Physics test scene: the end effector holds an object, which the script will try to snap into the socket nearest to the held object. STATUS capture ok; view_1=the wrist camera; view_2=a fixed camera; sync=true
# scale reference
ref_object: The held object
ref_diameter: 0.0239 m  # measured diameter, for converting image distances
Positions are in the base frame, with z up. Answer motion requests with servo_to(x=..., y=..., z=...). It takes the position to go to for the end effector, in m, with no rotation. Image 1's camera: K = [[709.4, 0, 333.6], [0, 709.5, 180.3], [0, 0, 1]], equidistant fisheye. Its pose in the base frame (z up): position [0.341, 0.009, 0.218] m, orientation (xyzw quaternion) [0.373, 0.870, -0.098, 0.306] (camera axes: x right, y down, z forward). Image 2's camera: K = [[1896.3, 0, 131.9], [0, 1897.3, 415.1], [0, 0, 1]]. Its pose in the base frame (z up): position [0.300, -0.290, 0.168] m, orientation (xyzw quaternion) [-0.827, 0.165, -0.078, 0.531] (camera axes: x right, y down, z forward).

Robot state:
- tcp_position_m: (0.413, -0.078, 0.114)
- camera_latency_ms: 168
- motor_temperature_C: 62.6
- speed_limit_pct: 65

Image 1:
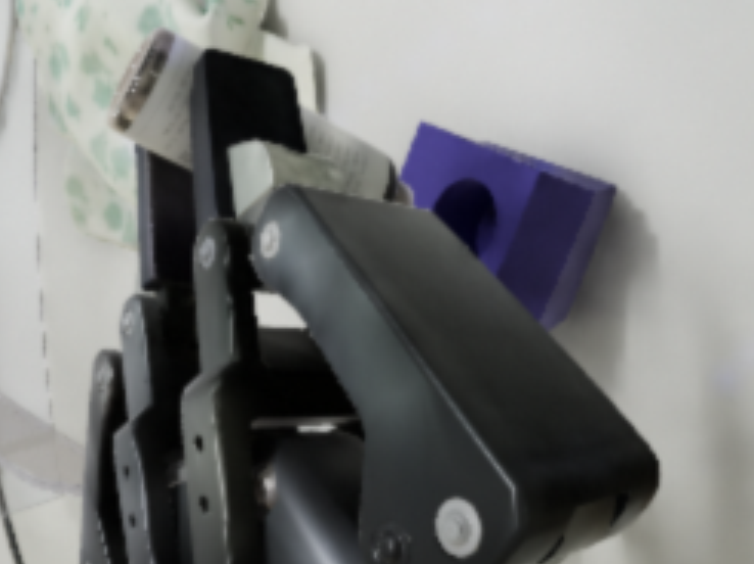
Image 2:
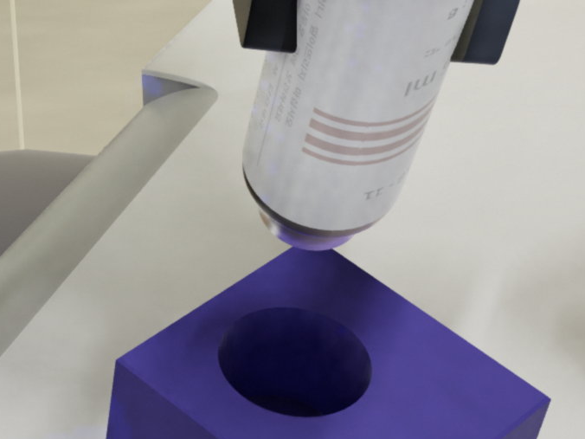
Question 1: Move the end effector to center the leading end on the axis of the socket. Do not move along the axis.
servo_to(x=0.413, y=-0.082, z=0.112)
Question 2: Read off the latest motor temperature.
62.6 C
